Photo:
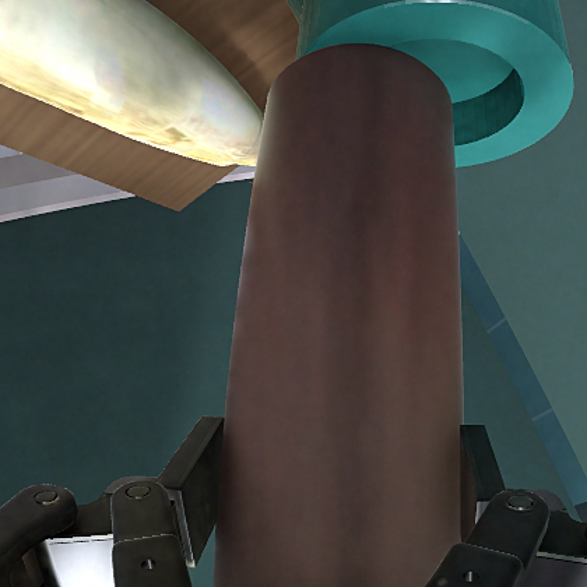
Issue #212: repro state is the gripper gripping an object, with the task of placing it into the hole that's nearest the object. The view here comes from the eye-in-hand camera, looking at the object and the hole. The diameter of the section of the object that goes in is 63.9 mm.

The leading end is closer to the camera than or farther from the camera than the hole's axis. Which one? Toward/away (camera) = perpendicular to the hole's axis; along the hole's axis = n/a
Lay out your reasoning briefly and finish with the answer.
Leading end at (359, 106), hole at (433, 99)
Gap along the axis ≈ 4.9 mm
Pushed straight in, it lands at (360, 95)
Its miss has a component of 3.9 px closer to the camera
Scale that way ≈ 1.68 px/mm
Offset = 3.9 / 1.68 = 2.3 mm
Final answer: closer

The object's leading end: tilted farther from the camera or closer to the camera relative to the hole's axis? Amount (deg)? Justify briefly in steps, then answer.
Leading end at (359, 106)
50 mm back along its center line: (353, 227)
If it were straight, that would be at (354, 235)
The difference has a component of 7.1 px closer to the camera
At about 1.38 px/mm, that's 7.1 / 1.38 = 5.1 mm
Its rear end leans asin(5.1 / 50) = 6° that way, so its leading end points farther from the camera
Final answer: 6 degrees farther

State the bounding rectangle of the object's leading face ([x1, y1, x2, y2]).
[271, 40, 448, 159]

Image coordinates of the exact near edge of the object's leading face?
(355, 40)

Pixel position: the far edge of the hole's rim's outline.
(429, 147)

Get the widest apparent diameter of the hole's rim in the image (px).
182

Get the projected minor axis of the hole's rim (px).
109

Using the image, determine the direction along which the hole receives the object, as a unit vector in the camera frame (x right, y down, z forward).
[0.01, -0.96, 0.27]

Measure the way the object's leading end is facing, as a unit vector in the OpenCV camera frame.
[0.02, -0.93, 0.36]

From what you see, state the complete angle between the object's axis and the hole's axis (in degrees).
6
